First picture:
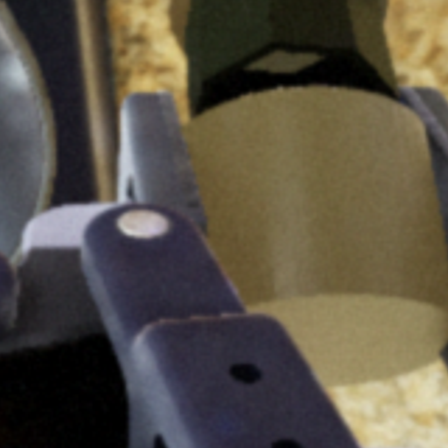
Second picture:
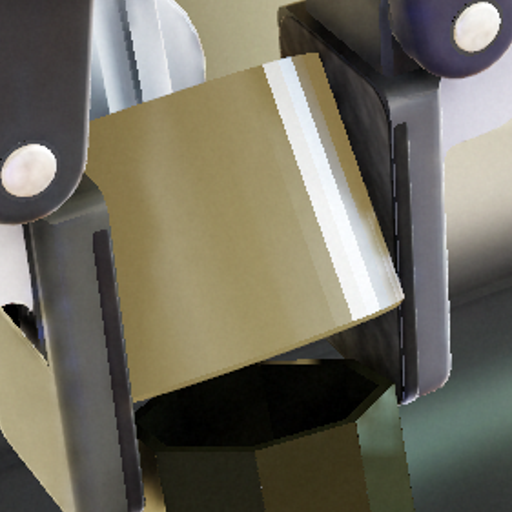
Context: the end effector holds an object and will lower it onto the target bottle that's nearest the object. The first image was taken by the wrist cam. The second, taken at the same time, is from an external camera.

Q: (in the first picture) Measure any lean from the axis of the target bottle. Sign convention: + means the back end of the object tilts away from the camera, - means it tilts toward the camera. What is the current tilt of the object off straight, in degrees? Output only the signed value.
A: +18

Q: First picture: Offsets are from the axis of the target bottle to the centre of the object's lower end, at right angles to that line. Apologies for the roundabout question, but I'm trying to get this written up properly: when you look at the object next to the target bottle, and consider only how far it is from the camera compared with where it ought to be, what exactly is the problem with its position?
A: It's too far from the camera

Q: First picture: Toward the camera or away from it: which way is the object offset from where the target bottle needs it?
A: Away

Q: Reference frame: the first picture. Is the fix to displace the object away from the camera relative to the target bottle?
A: No
